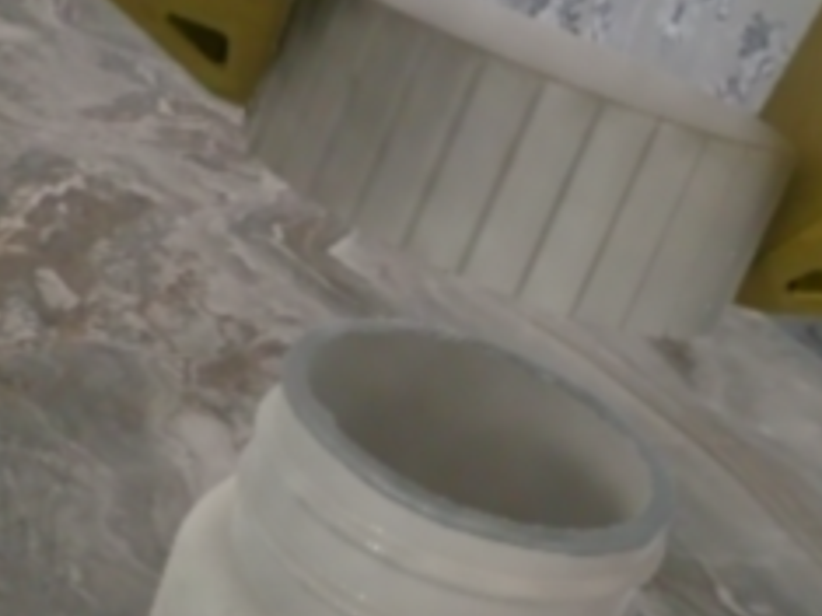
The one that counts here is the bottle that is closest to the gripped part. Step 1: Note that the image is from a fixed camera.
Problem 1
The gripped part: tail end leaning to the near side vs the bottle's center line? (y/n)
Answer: No
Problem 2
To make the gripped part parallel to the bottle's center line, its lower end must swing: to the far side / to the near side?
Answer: Far side
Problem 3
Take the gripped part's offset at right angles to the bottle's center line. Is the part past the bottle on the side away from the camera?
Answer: No
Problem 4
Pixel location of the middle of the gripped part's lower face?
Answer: [475, 218]
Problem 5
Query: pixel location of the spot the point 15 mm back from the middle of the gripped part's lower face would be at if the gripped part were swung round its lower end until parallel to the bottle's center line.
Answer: [538, 48]
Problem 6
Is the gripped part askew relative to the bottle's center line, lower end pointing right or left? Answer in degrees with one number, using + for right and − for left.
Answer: -2.5
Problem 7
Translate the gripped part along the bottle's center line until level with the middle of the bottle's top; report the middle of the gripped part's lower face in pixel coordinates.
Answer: [404, 406]
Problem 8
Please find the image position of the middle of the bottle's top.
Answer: [478, 419]
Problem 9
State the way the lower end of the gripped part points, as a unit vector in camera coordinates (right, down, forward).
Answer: [-0.34, 0.90, 0.26]
